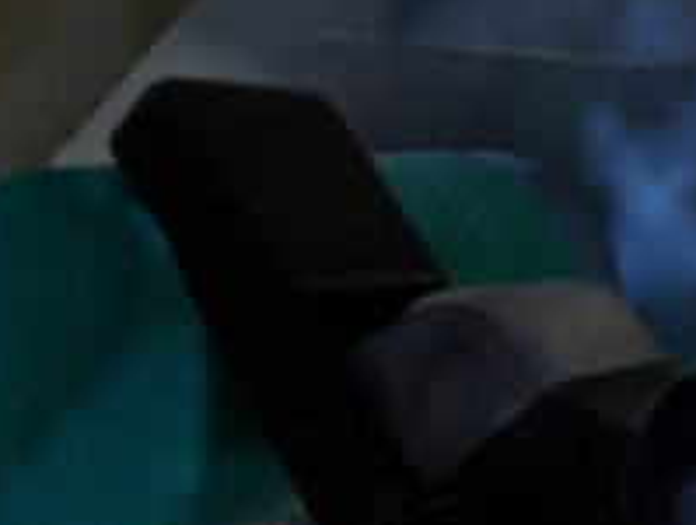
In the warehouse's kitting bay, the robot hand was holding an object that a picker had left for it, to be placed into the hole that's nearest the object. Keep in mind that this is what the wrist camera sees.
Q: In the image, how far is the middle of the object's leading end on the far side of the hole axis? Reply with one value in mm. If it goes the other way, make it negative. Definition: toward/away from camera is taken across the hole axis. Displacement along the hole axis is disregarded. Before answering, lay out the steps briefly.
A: Leading end at (453, 293), hole at (489, 291)
Gap along the axis ≈ 8.1 mm
Pushed straight in, it lands at (485, 286)
Its miss has a component of 2.9 px to the far side
Scale that way ≈ 7.78 px/mm
Offset = 2.9 / 7.78 = 0.4 mm
Final answer: 0.4

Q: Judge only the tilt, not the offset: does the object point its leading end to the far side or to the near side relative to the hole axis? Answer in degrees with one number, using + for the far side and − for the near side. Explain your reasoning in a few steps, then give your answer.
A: If it were straight, the object would be seen about 28° from end-on
It's seen about 31° from end-on
Its tail end leans 31 - 28 = 3° to the far side, so its leading end points to the near side
Final answer: -3
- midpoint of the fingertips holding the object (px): (96, 248)
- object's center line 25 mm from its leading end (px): (320, 321)
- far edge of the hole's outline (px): (369, 317)
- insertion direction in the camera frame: [0.42, 0.04, 0.91]
